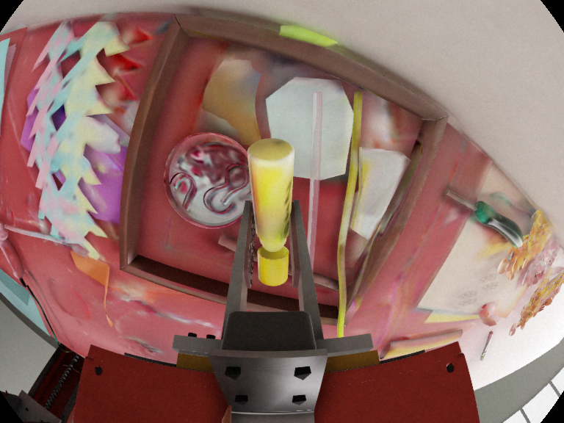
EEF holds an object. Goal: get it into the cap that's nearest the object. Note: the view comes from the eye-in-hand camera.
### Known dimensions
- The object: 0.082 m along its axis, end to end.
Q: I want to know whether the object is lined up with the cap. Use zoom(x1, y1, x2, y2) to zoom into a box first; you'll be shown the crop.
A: zoom(210, 160, 360, 310)
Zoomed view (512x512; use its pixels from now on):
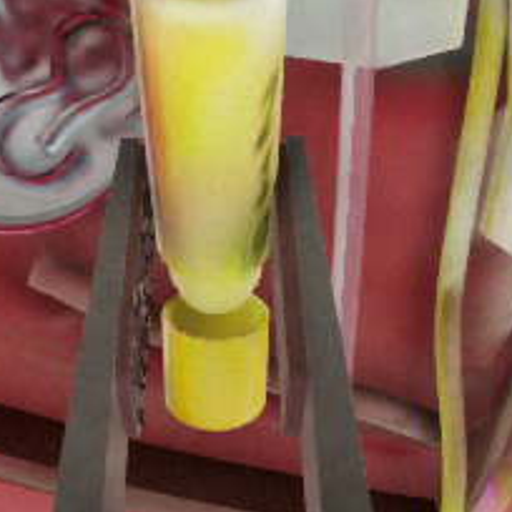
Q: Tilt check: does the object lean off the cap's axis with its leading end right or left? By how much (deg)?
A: 1° right
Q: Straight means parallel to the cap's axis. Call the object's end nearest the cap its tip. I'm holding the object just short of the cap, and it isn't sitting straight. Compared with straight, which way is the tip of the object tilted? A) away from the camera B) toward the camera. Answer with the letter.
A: A
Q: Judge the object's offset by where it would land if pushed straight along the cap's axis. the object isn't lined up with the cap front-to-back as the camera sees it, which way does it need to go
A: forward, toward the camera
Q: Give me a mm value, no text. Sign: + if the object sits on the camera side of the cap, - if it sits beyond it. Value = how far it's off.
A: -1.7
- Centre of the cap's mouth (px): (215, 313)
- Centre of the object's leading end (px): (215, 281)
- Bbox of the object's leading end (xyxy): [177, 250, 254, 313]
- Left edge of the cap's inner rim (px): (168, 312)
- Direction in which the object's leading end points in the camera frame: [-0.01, 0.67, 0.74]
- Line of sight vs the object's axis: 35°
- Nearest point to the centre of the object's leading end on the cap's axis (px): (215, 285)
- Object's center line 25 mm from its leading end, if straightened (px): (216, 177)
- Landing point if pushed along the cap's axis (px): (215, 309)
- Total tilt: 26°
